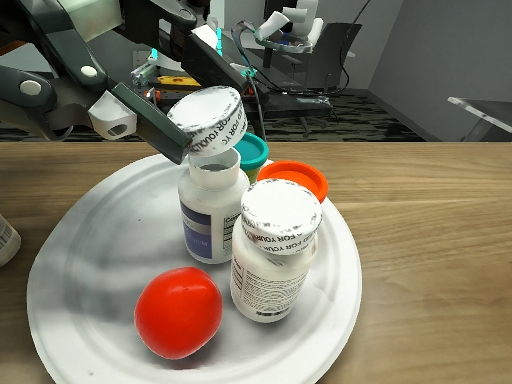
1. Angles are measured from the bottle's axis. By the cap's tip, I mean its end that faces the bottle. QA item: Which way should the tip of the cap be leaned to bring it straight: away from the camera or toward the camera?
The tip should be leaned 6° toward the camera.
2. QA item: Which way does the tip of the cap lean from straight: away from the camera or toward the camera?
The tip leans 6° away from the camera.
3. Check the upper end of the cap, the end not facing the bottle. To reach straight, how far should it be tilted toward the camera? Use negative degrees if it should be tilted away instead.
-6°
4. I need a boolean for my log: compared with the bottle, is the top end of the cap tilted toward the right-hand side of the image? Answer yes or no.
no
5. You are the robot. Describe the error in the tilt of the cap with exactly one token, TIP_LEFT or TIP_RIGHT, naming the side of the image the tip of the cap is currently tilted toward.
TIP_RIGHT
